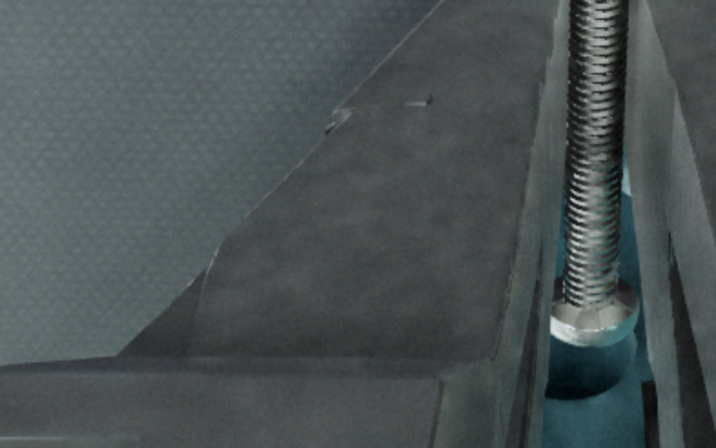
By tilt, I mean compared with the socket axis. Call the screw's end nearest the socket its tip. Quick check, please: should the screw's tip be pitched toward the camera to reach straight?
No
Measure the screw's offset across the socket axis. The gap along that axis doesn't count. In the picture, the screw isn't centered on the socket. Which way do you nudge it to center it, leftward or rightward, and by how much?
Leftward, 1.5 mm
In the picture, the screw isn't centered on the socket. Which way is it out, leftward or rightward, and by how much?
Rightward, 1.5 mm
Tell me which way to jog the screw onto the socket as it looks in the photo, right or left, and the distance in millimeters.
Left, 1.5 millimeters
